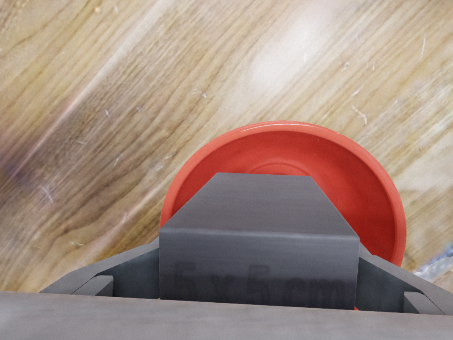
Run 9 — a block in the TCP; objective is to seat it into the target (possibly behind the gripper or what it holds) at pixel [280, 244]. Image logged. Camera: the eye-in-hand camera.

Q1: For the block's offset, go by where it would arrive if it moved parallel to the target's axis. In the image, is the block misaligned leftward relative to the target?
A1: Yes

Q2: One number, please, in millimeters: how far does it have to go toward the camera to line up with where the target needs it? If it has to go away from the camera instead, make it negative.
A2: -26.3 mm

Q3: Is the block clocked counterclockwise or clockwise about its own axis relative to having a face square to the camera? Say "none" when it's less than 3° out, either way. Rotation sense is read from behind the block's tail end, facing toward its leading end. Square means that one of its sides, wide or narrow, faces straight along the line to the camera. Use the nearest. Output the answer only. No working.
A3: none

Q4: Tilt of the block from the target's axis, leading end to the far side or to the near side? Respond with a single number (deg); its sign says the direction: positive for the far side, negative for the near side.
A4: 5

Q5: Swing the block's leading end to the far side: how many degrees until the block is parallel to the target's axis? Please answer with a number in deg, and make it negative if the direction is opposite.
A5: -5
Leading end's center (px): (262, 219)
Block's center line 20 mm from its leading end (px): (260, 242)
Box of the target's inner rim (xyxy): [166, 130, 398, 337]
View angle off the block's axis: 30°
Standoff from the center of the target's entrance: 11.3 mm
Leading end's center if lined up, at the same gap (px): (281, 259)
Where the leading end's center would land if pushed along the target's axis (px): (263, 208)
